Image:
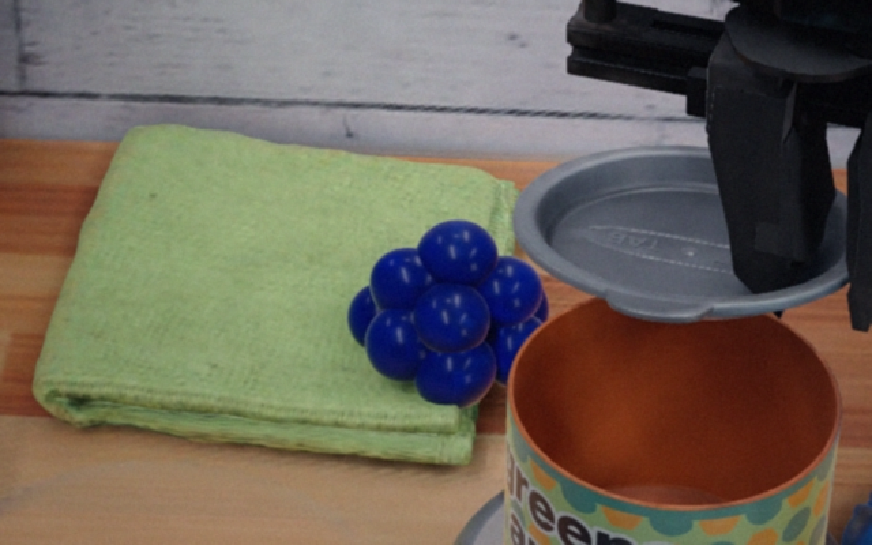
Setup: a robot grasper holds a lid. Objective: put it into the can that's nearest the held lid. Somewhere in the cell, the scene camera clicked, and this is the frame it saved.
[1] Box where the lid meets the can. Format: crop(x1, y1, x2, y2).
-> crop(342, 15, 872, 545)
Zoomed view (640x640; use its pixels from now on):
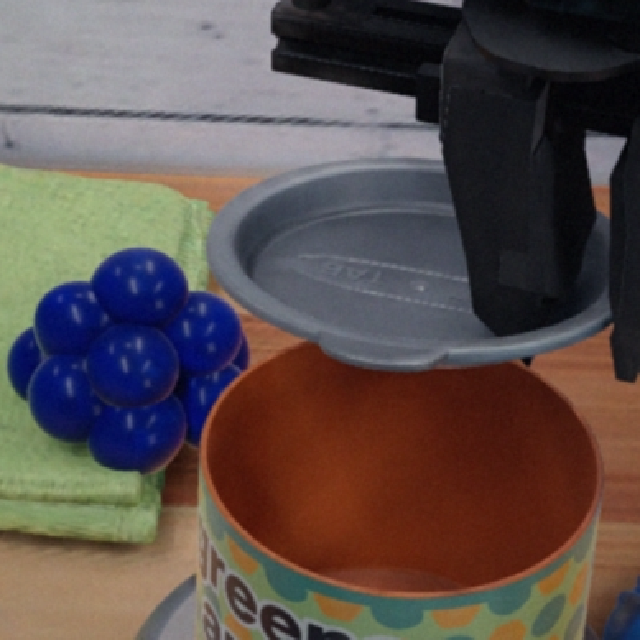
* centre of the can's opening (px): (401, 457)
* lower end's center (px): (419, 288)
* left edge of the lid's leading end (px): (244, 273)
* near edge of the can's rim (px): (386, 592)
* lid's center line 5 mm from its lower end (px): (422, 259)
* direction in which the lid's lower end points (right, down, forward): [-0.03, 0.88, 0.47]
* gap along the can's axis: 28.3 mm
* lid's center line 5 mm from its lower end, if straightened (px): (422, 262)
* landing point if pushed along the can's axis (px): (404, 428)

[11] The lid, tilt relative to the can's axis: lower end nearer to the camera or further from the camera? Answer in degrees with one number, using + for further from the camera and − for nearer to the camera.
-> -11

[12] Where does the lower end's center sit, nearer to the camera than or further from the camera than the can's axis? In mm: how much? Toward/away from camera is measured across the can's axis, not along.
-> further, 6.9 mm

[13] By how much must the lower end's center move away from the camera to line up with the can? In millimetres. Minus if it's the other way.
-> -6.9

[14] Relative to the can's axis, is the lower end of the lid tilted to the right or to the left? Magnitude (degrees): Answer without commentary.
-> right, 1°
